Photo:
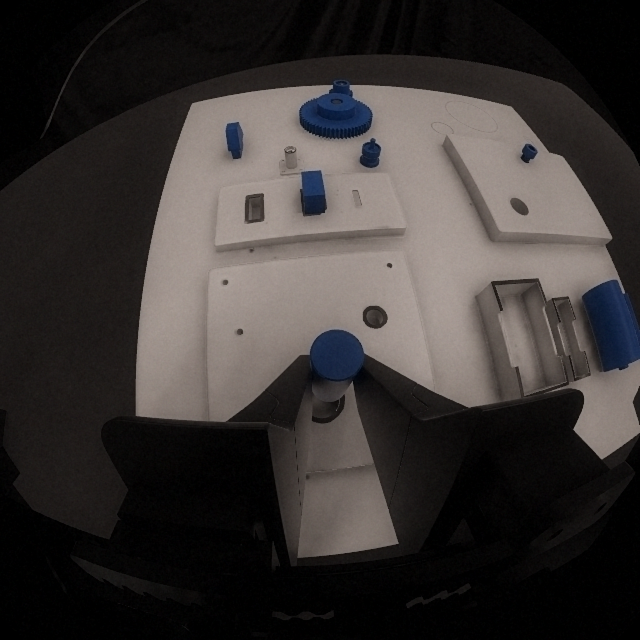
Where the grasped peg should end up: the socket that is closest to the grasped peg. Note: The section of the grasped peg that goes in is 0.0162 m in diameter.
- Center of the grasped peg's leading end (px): (328, 384)
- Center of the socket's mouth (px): (321, 399)
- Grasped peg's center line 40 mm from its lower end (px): (334, 362)
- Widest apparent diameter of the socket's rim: 37 px
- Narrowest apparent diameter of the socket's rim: 36 px
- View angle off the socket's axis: 5°
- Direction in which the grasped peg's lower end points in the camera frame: [-0.02, 0.38, 0.92]

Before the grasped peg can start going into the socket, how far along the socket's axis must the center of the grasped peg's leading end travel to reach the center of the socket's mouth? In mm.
Unclear from nearly end-on: about 1 to 16 mm. A look from the side would help.
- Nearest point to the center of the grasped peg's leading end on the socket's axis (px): (321, 398)

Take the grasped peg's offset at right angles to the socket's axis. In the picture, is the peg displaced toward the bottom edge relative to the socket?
No

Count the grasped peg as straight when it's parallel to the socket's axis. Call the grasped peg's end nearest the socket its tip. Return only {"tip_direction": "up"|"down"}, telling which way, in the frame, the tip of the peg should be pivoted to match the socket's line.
{"tip_direction": "up"}

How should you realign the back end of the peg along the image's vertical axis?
Tilt it down
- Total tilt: 3°
